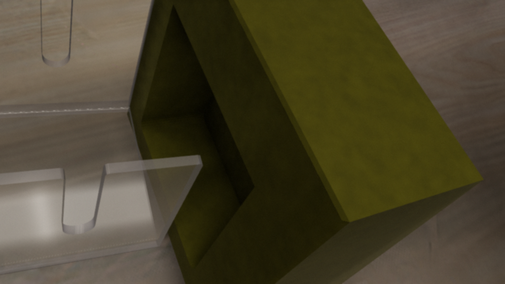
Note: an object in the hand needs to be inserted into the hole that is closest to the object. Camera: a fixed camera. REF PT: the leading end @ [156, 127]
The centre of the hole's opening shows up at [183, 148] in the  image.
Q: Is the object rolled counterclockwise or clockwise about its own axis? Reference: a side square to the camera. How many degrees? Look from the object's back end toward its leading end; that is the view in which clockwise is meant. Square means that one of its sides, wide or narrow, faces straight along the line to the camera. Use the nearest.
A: 32° counterclockwise
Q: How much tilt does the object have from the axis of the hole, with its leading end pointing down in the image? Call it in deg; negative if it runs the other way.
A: +5
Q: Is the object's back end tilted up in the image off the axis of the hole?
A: yes
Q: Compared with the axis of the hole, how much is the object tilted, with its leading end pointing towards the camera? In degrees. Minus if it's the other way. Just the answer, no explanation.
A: +3
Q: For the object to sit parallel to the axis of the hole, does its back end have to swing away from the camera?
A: no
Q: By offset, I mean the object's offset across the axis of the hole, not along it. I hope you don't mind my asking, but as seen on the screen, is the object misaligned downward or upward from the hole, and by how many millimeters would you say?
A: Upward, 9.1 mm
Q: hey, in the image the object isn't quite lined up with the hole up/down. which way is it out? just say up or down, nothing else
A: up
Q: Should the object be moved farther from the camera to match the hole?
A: No
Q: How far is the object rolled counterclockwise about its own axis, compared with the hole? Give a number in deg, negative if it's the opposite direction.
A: -2
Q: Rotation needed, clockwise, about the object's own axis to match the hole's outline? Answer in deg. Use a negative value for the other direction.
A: -2
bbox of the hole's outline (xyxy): [140, 3, 254, 272]
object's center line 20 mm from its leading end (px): [98, 130]
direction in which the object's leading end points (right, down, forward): [0.90, -0.08, 0.43]
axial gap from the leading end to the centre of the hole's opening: 7.0 mm
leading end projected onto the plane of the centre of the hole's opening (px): [174, 124]
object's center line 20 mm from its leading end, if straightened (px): [99, 135]
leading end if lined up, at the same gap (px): [164, 151]
